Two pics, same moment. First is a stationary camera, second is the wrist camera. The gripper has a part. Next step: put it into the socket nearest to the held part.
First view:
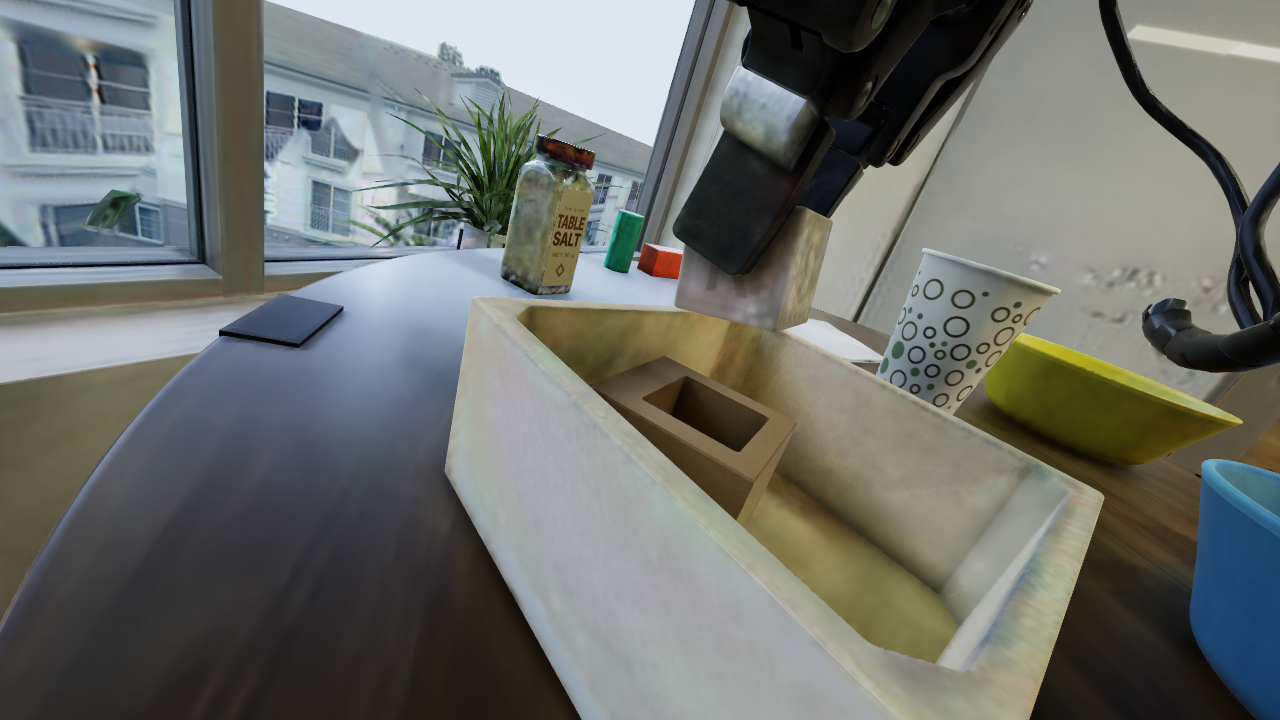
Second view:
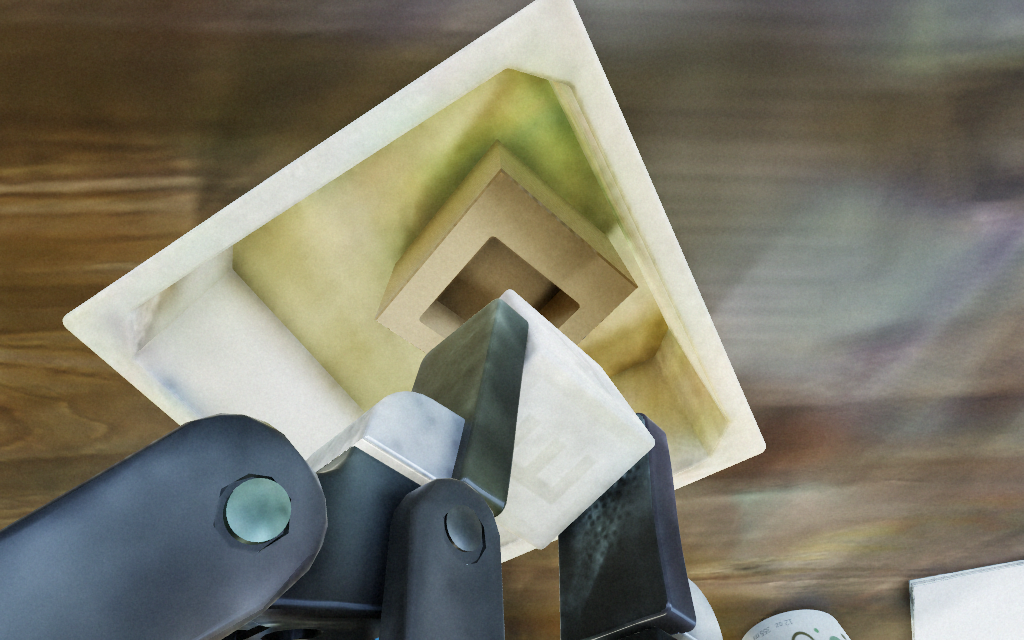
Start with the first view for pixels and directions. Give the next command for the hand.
Swing the part's rear end 9° right and 4° towards the camera, pivoting on its leading end. Roll it 4° counterclockwise, as seen from its rear end. Shift the part 1.0 mm right and 1.2 mm towards the camera. Then push it straight in.

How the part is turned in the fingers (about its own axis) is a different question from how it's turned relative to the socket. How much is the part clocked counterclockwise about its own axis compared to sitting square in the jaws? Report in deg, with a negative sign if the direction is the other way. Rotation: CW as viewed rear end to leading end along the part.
0

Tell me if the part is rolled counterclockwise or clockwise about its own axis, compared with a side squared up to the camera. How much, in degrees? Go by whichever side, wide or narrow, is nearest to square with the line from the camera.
20° clockwise
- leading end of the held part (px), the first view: (742, 315)
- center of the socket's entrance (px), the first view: (708, 409)
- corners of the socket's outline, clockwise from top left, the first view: (640, 398), (685, 375), (770, 418), (738, 453)
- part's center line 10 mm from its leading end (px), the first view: (749, 281)
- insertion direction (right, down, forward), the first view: [-0.29, 0.89, 0.36]
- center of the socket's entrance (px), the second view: (499, 312)
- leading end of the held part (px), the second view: (510, 376)
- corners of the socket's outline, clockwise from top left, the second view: (492, 234), (581, 305), (505, 380), (417, 319)
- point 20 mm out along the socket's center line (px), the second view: (502, 352)
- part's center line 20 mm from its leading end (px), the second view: (529, 427)
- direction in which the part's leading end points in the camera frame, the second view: [-0.18, -0.37, 0.91]
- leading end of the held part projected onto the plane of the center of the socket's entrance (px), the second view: (505, 311)
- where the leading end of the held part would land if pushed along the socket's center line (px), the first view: (706, 406)
